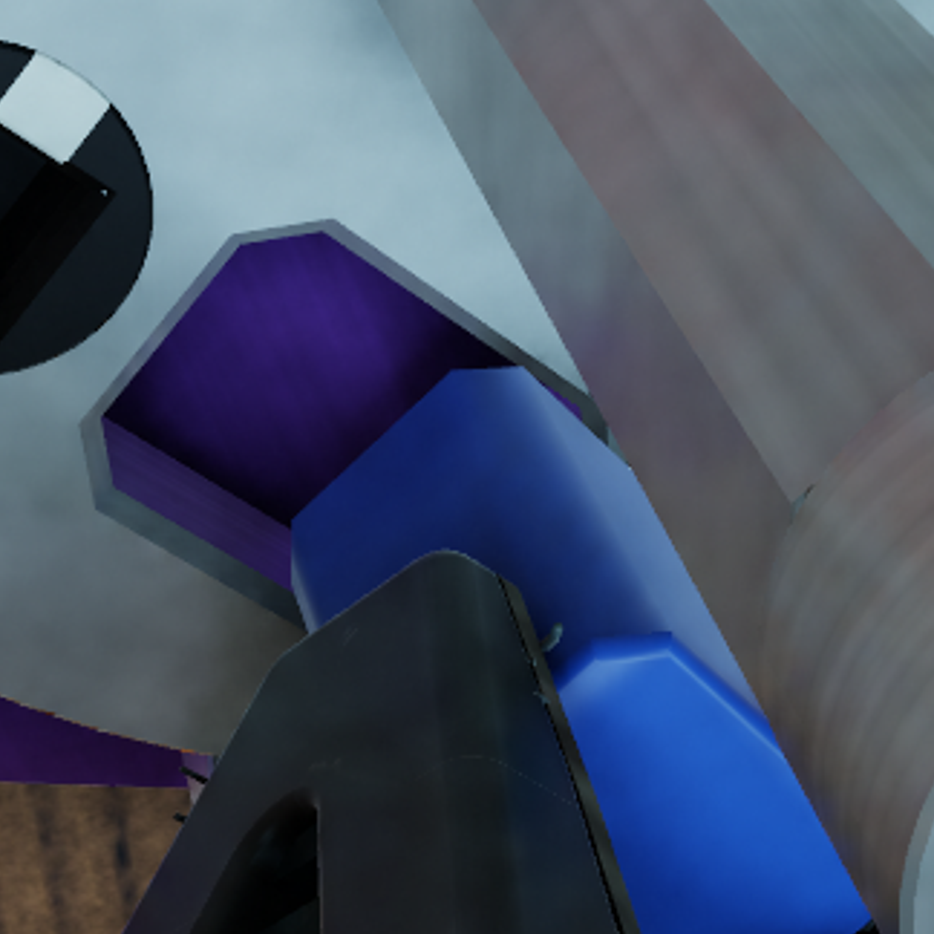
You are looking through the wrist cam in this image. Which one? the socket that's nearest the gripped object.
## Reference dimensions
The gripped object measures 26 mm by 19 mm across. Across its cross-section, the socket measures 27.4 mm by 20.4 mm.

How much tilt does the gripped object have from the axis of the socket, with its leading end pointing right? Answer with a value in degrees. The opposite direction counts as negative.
-1
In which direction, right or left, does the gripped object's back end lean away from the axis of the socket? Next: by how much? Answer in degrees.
Right, 1 degree
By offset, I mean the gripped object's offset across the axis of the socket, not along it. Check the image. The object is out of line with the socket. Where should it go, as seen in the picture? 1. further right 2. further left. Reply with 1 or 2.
2
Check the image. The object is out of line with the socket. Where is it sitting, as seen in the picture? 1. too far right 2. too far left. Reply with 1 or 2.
1
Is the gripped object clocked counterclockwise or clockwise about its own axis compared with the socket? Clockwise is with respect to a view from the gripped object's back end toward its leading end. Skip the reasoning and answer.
Clockwise
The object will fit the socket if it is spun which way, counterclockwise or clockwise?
counterclockwise
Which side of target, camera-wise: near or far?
Far.
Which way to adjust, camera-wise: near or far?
Near.
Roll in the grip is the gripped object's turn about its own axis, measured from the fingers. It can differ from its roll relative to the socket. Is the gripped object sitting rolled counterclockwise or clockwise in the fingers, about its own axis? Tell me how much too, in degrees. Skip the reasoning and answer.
Clockwise, 8 degrees
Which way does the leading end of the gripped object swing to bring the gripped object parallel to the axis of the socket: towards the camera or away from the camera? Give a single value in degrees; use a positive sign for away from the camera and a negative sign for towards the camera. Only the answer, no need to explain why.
-1
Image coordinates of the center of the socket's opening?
(354, 457)
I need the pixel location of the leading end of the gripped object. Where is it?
(510, 563)
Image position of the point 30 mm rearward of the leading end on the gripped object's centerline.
(649, 847)
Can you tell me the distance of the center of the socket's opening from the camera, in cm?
15.5 cm
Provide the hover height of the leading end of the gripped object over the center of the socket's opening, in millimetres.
3.1 mm
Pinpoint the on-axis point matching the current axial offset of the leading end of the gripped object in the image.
(364, 482)
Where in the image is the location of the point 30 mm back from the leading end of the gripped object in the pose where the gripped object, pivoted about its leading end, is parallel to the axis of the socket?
(640, 859)
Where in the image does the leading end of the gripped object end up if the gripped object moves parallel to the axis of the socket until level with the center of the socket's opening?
(499, 537)
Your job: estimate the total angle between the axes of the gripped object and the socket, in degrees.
2 degrees
